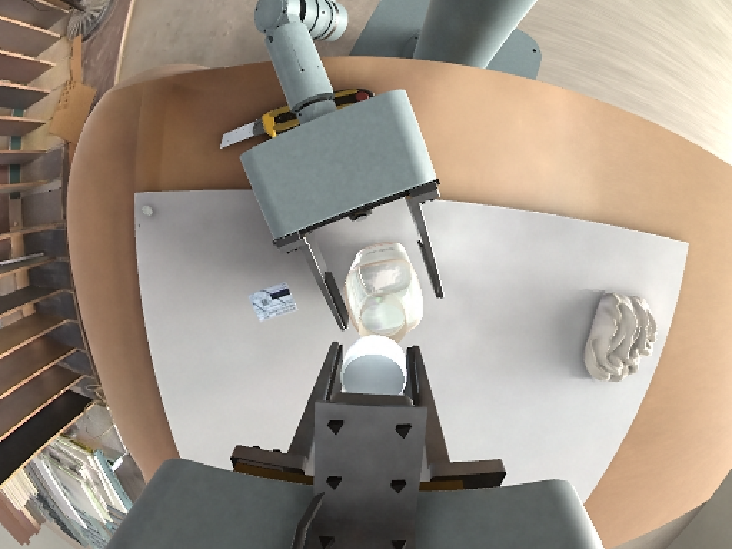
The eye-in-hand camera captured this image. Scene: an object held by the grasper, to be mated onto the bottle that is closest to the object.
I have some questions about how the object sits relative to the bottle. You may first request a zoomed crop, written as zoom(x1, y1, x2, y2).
zoom(290, 270, 440, 420)
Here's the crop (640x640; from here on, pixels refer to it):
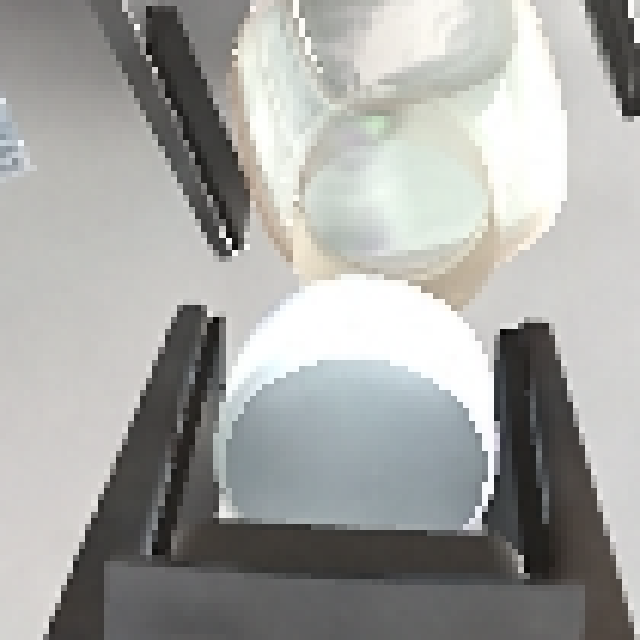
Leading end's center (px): [360, 393]
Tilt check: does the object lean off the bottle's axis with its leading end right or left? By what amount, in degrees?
0°
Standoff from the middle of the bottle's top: 26.6 mm
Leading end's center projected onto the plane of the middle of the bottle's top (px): [364, 313]
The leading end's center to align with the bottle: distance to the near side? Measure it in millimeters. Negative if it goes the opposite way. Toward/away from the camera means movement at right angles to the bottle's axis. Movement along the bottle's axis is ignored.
13.0
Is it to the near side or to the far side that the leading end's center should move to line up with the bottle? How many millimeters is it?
Near side, 13.0 mm
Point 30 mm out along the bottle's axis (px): [393, 324]
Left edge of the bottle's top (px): [289, 236]
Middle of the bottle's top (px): [394, 239]
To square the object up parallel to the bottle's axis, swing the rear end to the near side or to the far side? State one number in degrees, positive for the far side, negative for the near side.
-1
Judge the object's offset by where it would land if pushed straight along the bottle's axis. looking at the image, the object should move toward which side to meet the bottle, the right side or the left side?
the right side
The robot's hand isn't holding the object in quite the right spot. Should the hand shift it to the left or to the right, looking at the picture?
It should shift it to the right.
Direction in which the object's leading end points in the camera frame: [0.06, -0.25, 0.97]
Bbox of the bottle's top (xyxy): [290, 141, 498, 332]
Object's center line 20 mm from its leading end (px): [355, 469]
